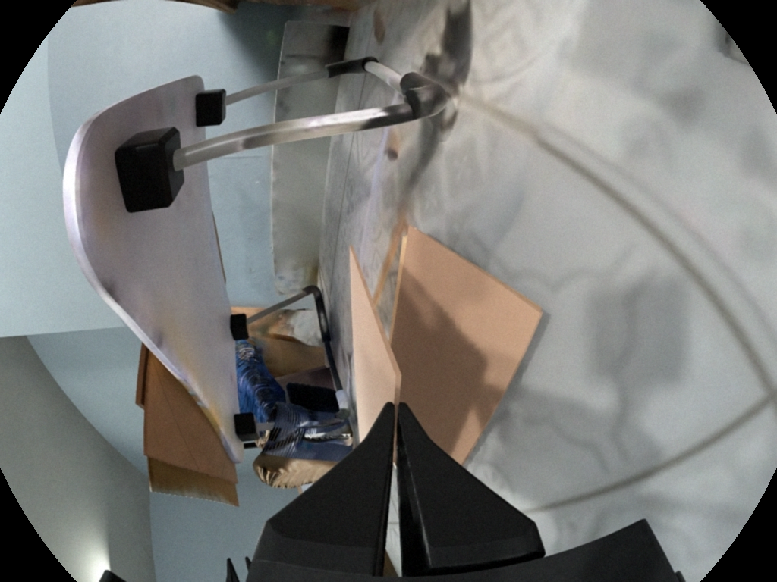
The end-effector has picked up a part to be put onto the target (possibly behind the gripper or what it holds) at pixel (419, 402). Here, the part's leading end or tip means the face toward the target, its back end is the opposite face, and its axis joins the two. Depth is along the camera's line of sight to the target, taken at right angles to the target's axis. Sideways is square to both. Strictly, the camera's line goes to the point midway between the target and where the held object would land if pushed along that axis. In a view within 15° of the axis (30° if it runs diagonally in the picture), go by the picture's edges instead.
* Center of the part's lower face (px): (369, 432)
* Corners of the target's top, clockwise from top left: (408, 220), (539, 313), (422, 519), (377, 428)
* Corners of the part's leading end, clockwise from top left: (352, 240), (401, 375), (384, 544), (361, 446)
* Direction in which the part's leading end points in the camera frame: [0.97, -0.08, 0.21]
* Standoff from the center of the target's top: 46.6 mm
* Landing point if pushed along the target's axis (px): (421, 418)
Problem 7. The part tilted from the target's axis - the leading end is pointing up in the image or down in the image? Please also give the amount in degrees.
5 degrees down
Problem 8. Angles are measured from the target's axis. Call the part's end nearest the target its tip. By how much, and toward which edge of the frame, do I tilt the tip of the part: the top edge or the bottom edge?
5° toward the top edge
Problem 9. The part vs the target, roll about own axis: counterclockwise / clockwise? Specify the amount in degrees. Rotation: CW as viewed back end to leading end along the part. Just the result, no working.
1 degree counterclockwise
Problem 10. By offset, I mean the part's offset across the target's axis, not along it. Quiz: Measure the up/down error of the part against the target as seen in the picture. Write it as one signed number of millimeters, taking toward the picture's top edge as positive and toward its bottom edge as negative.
-13.5 mm
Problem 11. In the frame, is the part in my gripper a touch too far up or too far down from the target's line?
down
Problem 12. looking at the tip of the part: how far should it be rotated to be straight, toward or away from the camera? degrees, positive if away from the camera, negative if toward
+9°
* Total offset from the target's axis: 14.8 mm
